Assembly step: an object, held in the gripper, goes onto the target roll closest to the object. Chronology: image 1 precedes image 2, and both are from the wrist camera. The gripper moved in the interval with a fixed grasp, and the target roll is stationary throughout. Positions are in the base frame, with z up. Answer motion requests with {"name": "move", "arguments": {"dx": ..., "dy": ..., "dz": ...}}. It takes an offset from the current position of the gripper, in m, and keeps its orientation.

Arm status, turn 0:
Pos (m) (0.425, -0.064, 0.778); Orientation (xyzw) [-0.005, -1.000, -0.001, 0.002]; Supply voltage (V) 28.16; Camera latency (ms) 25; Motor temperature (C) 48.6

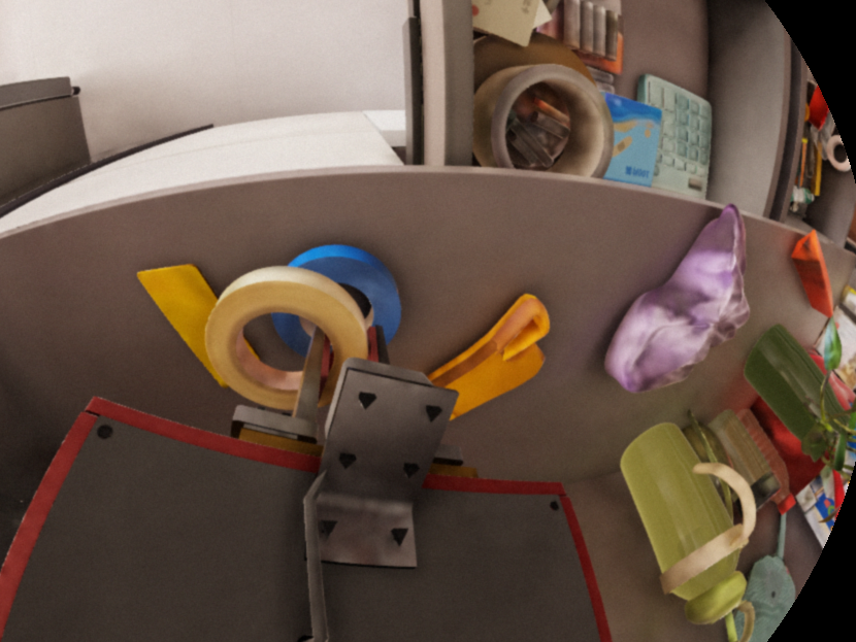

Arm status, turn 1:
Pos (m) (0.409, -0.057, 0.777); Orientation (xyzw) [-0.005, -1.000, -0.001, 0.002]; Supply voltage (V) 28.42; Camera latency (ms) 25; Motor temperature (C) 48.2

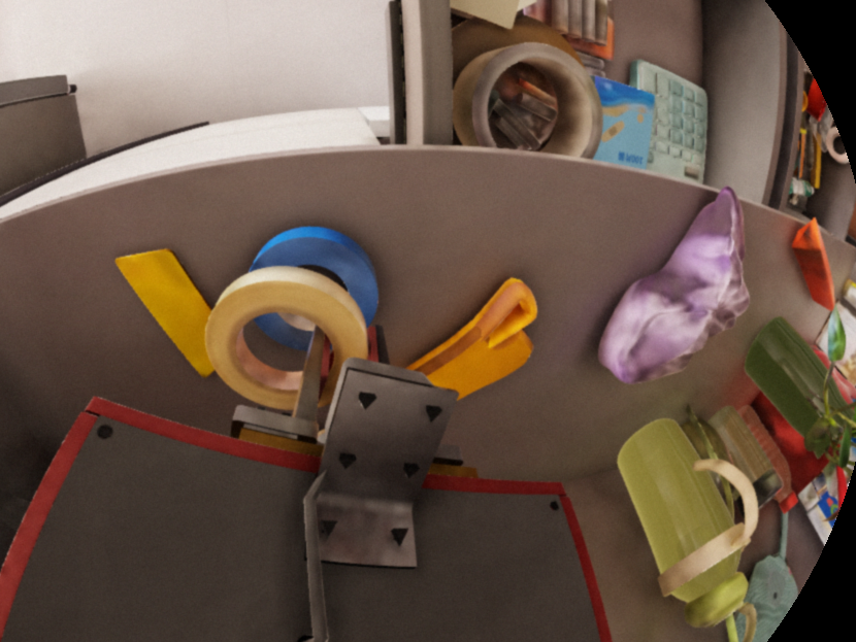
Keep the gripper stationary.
{"name": "move", "arguments": {"dx": 0.000, "dy": 0.000, "dz": 0.000}}
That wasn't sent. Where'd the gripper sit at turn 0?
(0.425, -0.064, 0.778)
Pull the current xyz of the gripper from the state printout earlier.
(0.409, -0.057, 0.777)
